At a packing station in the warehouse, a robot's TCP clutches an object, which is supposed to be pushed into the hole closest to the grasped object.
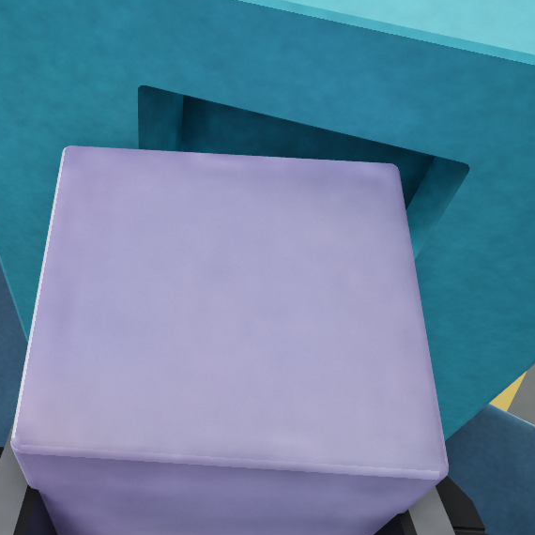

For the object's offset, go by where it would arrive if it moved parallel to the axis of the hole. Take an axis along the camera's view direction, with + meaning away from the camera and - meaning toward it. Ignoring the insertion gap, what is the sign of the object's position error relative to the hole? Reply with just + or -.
+
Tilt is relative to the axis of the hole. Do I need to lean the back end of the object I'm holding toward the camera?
No.
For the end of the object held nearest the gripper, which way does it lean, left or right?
right
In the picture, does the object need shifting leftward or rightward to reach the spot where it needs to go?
It needs shifting rightward.
